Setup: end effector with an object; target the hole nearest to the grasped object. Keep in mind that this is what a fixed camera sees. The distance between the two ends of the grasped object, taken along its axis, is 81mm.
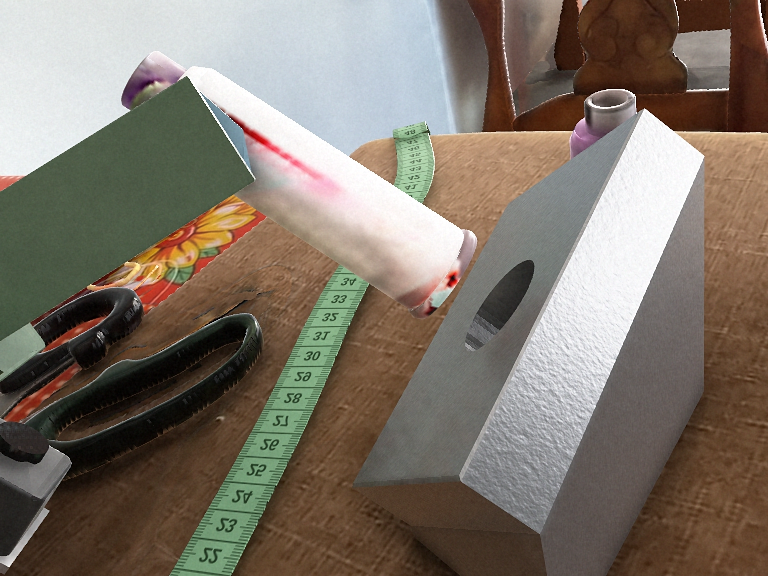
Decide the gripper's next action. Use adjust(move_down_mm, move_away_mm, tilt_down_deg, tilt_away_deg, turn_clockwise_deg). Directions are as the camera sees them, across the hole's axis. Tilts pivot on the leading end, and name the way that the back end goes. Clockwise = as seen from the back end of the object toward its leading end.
adjust(-1.8, -0.2, -1, 1, 0)
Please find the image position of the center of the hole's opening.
(498, 305)
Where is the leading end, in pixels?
(447, 277)
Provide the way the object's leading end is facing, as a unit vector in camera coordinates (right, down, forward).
[0.82, 0.55, 0.17]
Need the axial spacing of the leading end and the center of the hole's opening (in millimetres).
13.8 mm
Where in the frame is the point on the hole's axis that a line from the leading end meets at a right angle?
(451, 271)
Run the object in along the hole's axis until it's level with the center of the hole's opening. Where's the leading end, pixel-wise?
(494, 311)
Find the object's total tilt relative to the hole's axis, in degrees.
2°
